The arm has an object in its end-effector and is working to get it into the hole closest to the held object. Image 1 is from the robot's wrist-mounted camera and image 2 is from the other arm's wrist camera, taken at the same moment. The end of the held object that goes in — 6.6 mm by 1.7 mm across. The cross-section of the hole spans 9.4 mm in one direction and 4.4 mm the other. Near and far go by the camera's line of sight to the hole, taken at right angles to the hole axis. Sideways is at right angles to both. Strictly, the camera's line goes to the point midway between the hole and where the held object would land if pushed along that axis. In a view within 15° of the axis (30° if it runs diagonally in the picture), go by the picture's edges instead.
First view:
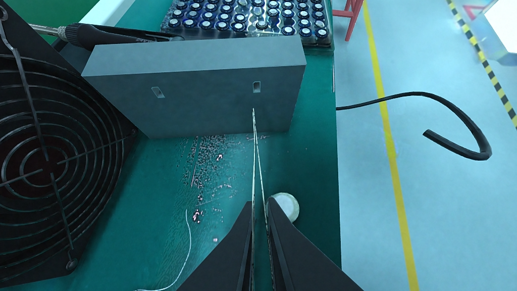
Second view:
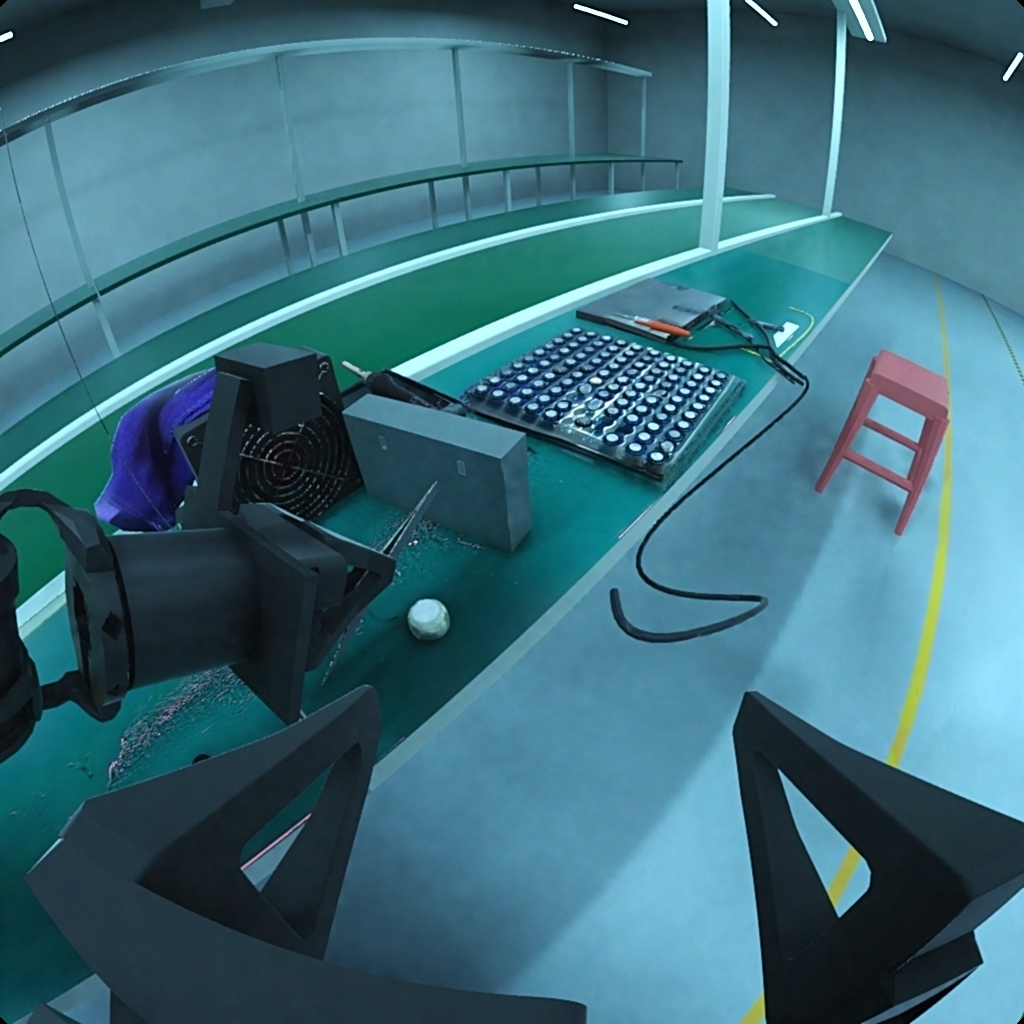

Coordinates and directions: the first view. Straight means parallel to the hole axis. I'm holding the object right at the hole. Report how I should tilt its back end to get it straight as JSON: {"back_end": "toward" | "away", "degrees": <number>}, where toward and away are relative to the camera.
{"back_end": "toward", "degrees": 16}
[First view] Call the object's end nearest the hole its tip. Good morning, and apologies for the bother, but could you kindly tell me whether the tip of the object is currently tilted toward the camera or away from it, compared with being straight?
Toward
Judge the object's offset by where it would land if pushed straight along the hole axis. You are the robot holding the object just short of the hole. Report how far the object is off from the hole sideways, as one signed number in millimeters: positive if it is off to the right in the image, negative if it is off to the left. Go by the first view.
-3.4 mm
